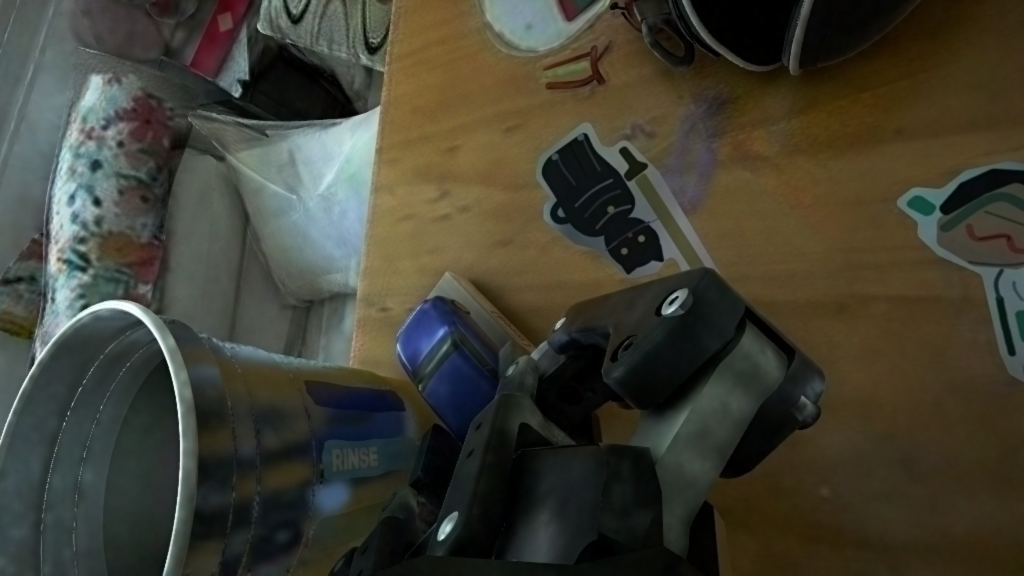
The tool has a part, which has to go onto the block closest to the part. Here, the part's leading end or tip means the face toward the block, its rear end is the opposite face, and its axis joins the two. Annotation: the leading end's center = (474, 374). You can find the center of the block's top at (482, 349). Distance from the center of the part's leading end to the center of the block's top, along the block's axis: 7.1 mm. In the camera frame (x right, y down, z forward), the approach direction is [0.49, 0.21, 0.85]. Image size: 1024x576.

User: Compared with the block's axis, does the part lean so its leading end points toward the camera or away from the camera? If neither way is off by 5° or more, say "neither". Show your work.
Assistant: Leading end at (474, 374)
20 mm back along its center line: (443, 372)
If it were straight, that would be at (443, 371)
The difference has a component of 0.4 px toward the camera
At about 2.34 px/mm, that's 0.4 / 2.34 = 0.2 mm
Its rear end leans asin(0.2 / 20) = 1° that way, so its leading end points away from the camera
=> neither
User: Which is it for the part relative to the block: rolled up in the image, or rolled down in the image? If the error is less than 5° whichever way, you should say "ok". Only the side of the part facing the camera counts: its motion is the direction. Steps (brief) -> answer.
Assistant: Across its leading end, its midline runs from (449, 406) to (500, 342)
Matched to the block, that would run from (449, 406) to (500, 342)
So it's rolled about 0°
=> ok
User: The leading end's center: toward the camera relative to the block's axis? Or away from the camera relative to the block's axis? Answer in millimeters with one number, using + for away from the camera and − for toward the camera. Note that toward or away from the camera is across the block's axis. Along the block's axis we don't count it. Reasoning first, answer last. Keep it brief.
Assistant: Leading end at (474, 374), block at (482, 349)
Gap along the axis ≈ 7.1 mm
Pushed straight on, it lands at (484, 375)
Its miss has a component of 6.0 px toward the camera
Scale that way ≈ 2.16 px/mm
Offset = 6.0 / 2.16 = 2.8 mm
=> -2.8
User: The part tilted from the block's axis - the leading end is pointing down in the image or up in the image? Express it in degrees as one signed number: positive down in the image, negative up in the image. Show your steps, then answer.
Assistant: Leading end at (474, 374)
20 mm back along its center line: (443, 372)
If it were straight, that would be at (443, 371)
The difference has a component of 1.0 px down in the image
At about 2.96 px/mm, that's 1.0 / 2.96 = 0.3 mm
Its rear end leans asin(0.3 / 20) = 1° that way, so its leading end points up in the image
=> -1
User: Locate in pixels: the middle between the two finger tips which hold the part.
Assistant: (492, 404)
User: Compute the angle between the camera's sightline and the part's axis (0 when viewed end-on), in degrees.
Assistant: 33°
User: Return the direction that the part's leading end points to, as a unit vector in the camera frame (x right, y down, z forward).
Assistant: [0.48, 0.19, 0.86]
